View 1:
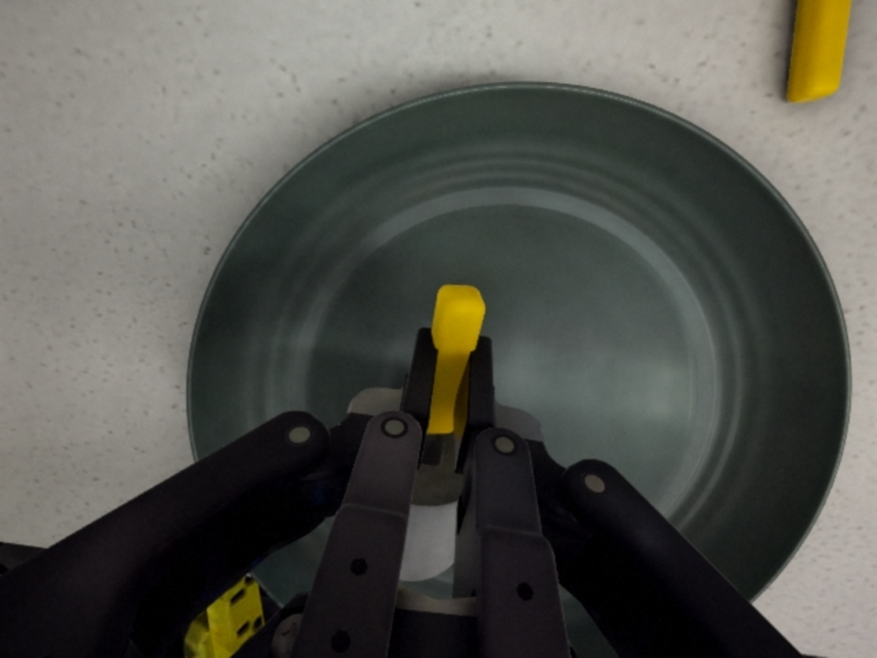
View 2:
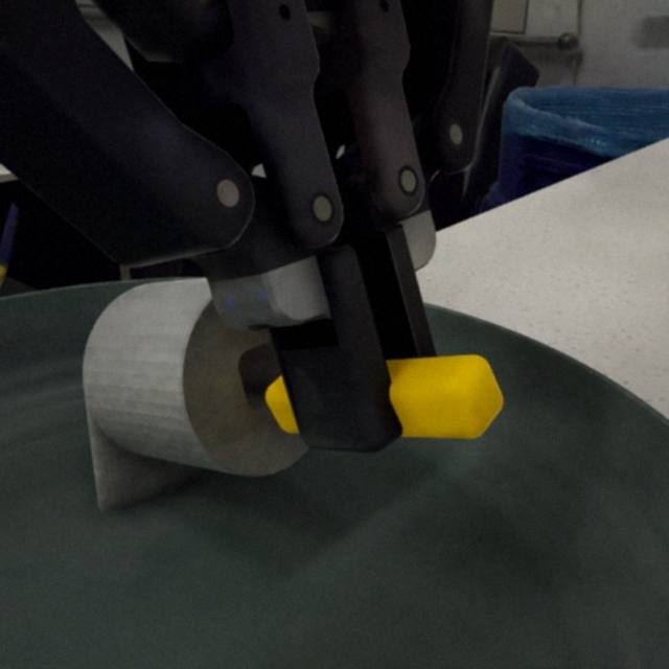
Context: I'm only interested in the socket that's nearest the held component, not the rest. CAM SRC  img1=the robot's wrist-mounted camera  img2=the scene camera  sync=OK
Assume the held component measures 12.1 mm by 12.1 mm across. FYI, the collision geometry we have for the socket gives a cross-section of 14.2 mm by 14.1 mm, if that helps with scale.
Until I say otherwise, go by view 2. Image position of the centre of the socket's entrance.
(266, 375)
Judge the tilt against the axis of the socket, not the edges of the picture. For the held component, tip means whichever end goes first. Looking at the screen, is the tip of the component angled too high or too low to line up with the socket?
Too low
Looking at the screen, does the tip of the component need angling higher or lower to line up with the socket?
Higher
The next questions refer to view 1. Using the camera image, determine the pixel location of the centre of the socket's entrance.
(423, 447)
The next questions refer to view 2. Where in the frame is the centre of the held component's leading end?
(285, 399)
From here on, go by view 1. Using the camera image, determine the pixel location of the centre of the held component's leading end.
(435, 423)
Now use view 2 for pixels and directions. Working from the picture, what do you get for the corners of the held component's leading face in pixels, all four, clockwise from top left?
(257, 393), (289, 364), (311, 405), (281, 435)
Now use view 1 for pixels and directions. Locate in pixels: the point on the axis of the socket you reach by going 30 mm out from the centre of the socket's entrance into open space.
(437, 379)
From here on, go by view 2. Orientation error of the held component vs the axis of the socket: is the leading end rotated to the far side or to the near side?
far side
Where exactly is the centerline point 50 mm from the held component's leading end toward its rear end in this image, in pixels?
(472, 396)
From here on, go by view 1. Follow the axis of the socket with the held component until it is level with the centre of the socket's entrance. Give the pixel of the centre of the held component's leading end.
(432, 438)
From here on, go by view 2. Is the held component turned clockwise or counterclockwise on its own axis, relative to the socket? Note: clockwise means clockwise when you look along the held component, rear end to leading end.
counterclockwise
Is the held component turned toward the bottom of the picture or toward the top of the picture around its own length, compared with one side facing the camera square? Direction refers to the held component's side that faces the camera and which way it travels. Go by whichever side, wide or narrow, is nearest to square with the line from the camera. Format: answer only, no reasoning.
down
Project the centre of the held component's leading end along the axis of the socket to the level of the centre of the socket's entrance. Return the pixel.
(263, 397)
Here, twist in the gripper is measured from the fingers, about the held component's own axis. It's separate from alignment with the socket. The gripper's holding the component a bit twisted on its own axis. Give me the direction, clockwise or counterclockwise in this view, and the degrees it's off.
Counterclockwise, 13.6°
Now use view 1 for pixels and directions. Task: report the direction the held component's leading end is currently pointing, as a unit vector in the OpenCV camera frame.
[-0.15, 0.80, 0.58]
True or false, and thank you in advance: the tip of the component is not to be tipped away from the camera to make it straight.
True
